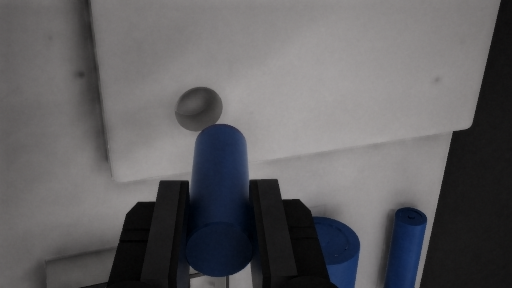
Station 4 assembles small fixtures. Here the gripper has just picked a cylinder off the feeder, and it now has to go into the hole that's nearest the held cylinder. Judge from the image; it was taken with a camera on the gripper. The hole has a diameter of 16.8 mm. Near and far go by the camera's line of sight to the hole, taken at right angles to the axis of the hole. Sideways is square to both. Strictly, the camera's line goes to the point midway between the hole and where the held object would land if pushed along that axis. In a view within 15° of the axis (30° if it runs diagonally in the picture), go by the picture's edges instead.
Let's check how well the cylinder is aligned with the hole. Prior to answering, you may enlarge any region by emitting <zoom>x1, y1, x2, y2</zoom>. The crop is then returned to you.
<zoom>70, 0, 340, 270</zoom>
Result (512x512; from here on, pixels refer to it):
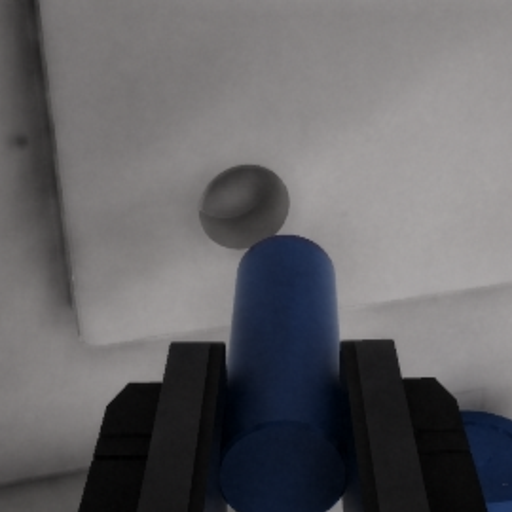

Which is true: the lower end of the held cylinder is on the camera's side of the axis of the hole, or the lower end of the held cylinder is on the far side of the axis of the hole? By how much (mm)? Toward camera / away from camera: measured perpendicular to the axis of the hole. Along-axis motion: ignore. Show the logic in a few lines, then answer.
Leading end at (286, 277), hole at (244, 208)
Gap along the axis ≈ 26.8 mm
Pushed straight in, it lands at (247, 208)
Its miss has a component of 1.8 px away from the camera
Scale that way ≈ 4.85 px/mm
Offset = 1.8 / 4.85 = 0.4 mm
So: Far side, 0.4 mm

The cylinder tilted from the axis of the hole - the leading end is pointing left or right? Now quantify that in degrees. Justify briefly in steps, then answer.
Leading end at (286, 277)
50 mm back along its center line: (287, 473)
If it were straight, that would be at (394, 466)
The difference has a component of 95.5 px left
At about 8.25 px/mm, that's 95.5 / 8.25 = 11.6 mm
Its tail end leans asin(11.6 / 50) = 13° that way, so its leading end points right
So: Right, 13°

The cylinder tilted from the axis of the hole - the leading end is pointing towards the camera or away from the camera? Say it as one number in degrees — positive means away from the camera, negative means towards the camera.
7

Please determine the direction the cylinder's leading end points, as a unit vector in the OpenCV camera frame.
[-0.06, -0.47, 0.88]

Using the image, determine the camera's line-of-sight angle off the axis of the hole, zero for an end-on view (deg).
28°

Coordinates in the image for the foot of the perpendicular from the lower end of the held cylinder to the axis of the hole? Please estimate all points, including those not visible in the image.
(283, 276)
